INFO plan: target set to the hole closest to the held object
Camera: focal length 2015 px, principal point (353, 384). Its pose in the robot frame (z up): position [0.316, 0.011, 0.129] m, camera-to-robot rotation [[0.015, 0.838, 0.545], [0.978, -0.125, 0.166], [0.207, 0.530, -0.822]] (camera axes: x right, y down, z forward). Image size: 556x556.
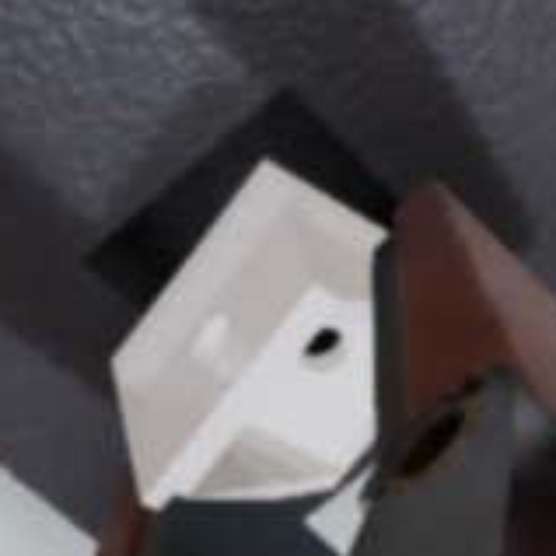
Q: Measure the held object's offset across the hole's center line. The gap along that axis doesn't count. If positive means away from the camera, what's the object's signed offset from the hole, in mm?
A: +3.5 mm
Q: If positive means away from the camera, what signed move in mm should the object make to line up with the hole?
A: -3.5 mm
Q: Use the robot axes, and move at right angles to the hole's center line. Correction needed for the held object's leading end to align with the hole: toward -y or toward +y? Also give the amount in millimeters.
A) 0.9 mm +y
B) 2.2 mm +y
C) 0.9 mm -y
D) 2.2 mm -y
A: C
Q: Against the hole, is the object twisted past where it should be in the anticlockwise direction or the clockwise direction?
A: anticlockwise
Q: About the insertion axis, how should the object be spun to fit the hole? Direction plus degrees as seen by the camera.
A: CW 13°
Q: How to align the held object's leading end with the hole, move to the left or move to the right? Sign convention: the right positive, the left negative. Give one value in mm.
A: 0.0
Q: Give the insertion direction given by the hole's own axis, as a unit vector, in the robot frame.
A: [0.00, 0.00, -1.00]
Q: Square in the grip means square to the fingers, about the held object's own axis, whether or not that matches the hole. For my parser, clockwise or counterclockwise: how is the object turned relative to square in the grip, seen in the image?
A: counterclockwise
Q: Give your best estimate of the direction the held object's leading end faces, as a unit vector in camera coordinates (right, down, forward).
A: [-0.21, -0.53, 0.82]
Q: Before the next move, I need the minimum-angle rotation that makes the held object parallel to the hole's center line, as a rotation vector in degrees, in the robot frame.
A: [0, 0, 0]
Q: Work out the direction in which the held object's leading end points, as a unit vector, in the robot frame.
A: [0.00, 0.00, -1.00]
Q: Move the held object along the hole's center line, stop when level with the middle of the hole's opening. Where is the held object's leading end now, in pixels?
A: (287, 295)
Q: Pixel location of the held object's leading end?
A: (297, 323)
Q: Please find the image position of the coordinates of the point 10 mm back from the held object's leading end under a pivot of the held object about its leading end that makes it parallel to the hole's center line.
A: (321, 389)
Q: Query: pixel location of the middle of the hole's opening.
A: (274, 261)
